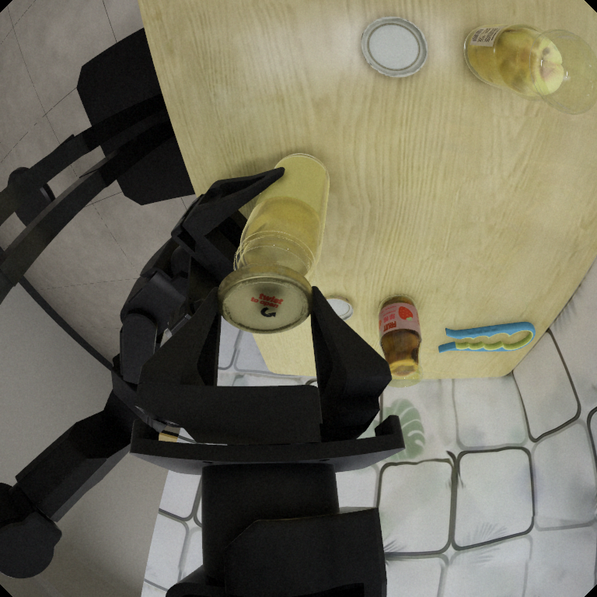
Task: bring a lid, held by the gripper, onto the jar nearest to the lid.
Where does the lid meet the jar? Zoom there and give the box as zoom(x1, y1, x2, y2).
zoom(190, 180, 350, 340)
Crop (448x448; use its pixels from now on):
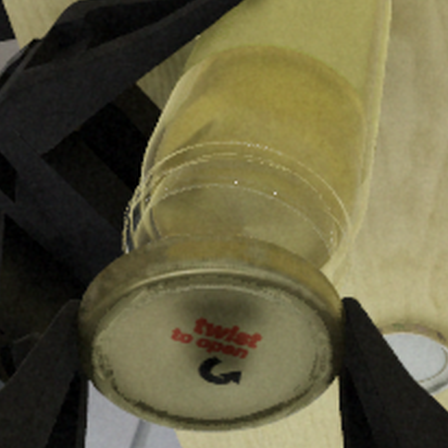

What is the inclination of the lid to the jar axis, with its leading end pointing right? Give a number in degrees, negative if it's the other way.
-11.5

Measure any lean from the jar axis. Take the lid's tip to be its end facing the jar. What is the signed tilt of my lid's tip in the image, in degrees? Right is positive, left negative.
-11.5°

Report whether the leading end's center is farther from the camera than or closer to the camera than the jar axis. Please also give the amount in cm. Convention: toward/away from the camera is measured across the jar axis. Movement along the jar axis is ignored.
Farther, 0.25 cm

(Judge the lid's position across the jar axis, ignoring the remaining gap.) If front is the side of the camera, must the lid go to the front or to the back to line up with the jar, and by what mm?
To the front, 2.5 mm.

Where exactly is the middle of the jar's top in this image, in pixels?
(231, 268)

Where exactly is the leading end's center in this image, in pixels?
(211, 330)

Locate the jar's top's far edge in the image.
(211, 336)

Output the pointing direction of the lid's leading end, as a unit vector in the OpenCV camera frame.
[-0.07, -0.76, 0.64]

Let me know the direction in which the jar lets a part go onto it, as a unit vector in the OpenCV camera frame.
[0.14, -0.75, 0.64]

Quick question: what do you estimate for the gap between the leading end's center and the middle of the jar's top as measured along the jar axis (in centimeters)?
1.63 cm

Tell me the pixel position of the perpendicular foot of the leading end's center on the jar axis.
(215, 323)

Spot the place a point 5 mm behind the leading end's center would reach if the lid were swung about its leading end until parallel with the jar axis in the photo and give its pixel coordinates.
(206, 348)

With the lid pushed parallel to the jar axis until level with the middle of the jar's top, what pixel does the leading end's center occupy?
(227, 275)
